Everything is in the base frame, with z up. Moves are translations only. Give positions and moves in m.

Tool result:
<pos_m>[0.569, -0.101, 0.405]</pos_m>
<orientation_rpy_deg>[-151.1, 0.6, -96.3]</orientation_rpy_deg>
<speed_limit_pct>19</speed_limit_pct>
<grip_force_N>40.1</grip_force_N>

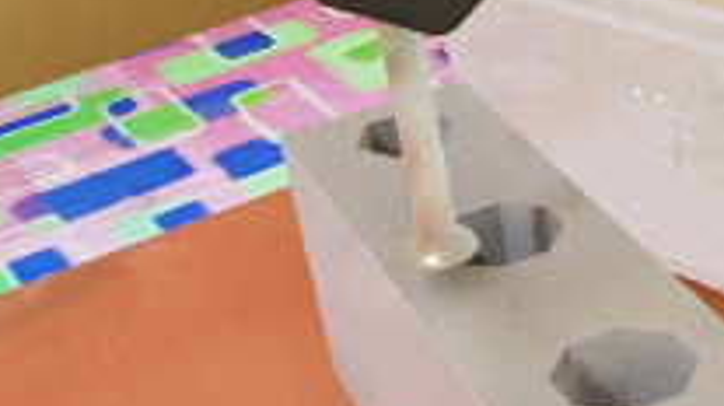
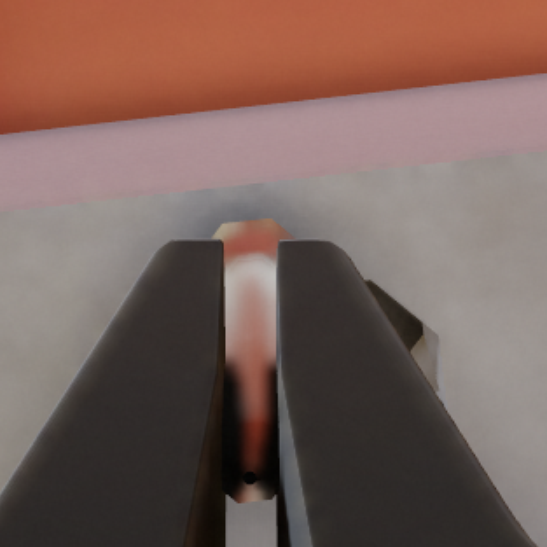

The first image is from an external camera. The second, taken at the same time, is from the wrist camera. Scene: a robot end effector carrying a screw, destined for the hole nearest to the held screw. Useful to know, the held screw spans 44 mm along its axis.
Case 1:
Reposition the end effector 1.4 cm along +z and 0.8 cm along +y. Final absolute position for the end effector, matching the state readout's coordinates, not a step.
[0.569, -0.093, 0.419]
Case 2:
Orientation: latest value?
[-151.1, 0.6, -96.3]
